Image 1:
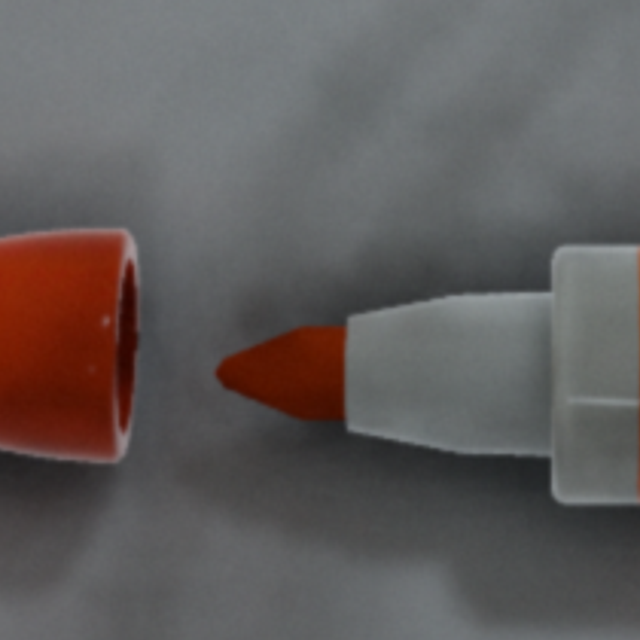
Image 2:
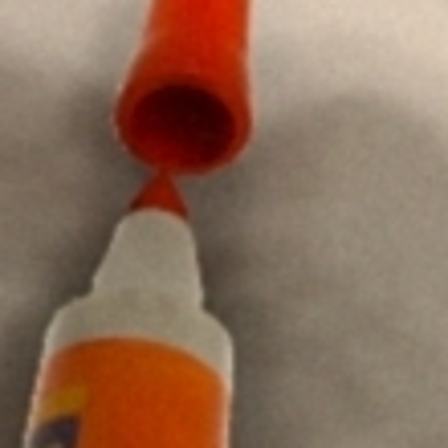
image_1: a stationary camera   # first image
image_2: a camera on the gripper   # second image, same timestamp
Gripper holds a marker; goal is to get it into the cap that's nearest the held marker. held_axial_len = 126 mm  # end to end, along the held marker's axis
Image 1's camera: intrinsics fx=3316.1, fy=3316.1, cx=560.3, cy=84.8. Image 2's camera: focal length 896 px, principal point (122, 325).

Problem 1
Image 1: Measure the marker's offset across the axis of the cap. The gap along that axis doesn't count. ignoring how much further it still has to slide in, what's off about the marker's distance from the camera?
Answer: it's too far
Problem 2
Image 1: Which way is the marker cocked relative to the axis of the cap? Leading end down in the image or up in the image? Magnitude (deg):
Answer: down, 1 degree
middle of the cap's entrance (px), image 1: (126, 346)
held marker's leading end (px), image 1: (213, 372)
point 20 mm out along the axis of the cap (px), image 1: (441, 355)
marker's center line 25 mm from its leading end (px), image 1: (605, 374)
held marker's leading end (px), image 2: (163, 174)
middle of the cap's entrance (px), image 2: (181, 128)
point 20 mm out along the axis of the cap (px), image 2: (159, 276)
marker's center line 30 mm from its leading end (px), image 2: (129, 425)
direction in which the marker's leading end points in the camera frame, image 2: [0.12, -0.80, 0.59]
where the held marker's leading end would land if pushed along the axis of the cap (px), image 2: (169, 137)
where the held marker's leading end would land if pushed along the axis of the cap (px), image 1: (127, 370)
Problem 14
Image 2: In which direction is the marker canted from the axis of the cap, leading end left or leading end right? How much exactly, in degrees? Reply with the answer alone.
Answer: left, 1 degree
